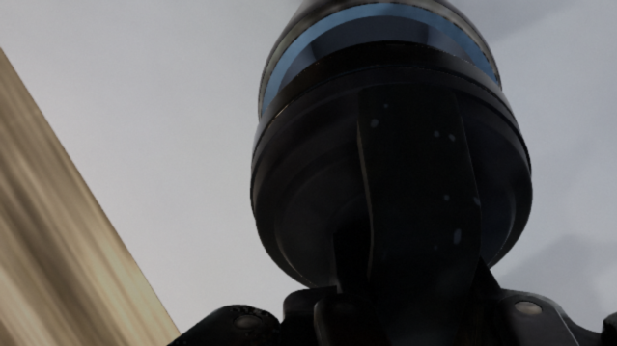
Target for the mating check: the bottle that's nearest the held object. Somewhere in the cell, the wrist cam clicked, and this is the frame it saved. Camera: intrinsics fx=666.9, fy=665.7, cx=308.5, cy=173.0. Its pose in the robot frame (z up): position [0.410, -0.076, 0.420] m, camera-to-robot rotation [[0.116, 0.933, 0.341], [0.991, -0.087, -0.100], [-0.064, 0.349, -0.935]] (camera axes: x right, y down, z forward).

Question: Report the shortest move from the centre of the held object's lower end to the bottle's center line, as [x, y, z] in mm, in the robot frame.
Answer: [-0.3, 0.5, 0.0]
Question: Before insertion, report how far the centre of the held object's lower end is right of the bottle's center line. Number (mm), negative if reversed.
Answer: -0.5
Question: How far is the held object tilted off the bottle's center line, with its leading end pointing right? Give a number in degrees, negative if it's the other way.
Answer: -1
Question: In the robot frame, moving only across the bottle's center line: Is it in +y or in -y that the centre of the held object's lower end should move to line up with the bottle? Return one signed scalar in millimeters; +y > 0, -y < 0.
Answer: 0.5
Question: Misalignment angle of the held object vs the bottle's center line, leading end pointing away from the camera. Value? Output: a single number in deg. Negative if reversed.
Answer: -22
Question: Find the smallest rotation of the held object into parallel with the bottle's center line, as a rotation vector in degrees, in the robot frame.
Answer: [2, -22, 0]
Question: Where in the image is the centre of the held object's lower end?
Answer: (380, 140)
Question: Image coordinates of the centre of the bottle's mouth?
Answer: (380, 125)
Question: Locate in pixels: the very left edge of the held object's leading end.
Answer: (268, 156)
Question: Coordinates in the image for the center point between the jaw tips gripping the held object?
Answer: (394, 267)
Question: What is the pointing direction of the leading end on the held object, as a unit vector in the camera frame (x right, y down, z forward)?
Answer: [-0.02, -0.67, 0.74]
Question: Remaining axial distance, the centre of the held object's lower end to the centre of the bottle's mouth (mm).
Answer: 15.0 mm
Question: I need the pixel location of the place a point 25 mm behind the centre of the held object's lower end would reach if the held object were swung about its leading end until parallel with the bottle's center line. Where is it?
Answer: (384, 169)
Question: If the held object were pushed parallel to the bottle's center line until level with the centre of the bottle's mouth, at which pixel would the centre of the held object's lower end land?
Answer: (379, 126)
